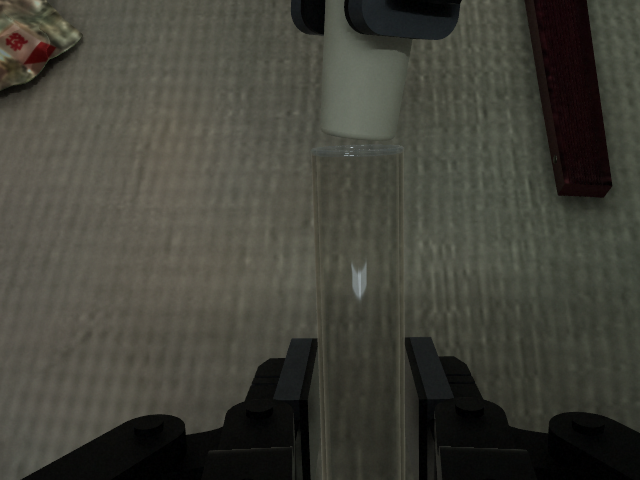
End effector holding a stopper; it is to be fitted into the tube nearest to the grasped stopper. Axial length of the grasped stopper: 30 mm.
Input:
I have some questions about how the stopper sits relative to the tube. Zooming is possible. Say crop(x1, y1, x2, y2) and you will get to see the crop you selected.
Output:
crop(280, 0, 470, 190)
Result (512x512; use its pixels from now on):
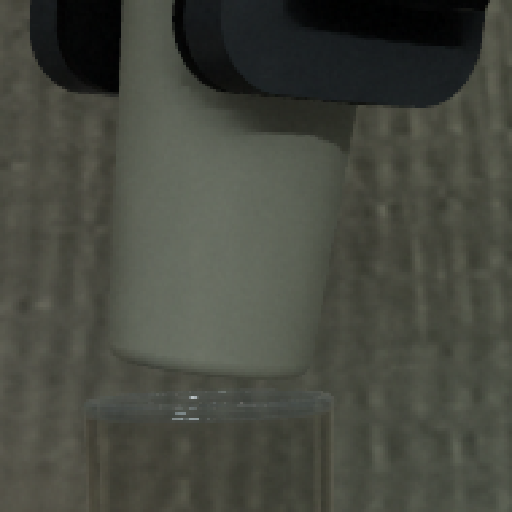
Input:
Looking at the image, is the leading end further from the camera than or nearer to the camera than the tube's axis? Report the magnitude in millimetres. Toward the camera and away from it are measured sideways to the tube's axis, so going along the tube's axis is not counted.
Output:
Hard to tell from this view: probably between 5.0 mm nearer and 9.0 mm further. A closer look or another angle would help.
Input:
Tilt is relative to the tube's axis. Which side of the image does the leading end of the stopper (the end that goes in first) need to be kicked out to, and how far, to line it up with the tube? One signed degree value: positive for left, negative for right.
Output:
-7°
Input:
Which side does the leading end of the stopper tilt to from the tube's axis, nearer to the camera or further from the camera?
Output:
further
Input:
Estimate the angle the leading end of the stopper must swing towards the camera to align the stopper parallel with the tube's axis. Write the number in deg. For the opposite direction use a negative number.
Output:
3
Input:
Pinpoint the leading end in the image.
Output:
x=208, y=367
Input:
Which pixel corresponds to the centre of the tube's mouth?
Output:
x=207, y=397
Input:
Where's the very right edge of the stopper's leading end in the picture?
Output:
x=309, y=377
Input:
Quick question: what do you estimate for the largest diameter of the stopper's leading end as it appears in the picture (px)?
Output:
204
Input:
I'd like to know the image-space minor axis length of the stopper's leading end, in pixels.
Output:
20
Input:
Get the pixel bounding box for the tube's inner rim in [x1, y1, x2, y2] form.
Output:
[98, 390, 316, 405]
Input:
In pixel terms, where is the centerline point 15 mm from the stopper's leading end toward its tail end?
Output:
x=229, y=174
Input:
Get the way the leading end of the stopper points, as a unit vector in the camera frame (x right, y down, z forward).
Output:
[-0.10, 0.96, 0.25]
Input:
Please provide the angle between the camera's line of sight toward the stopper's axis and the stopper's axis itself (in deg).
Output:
85
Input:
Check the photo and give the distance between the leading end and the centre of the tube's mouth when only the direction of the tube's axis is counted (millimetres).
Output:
2.4
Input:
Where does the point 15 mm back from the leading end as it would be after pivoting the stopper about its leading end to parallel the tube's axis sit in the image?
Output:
x=204, y=174
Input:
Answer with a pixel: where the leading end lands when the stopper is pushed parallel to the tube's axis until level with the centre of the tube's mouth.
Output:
x=208, y=397
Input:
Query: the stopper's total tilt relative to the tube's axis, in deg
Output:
8
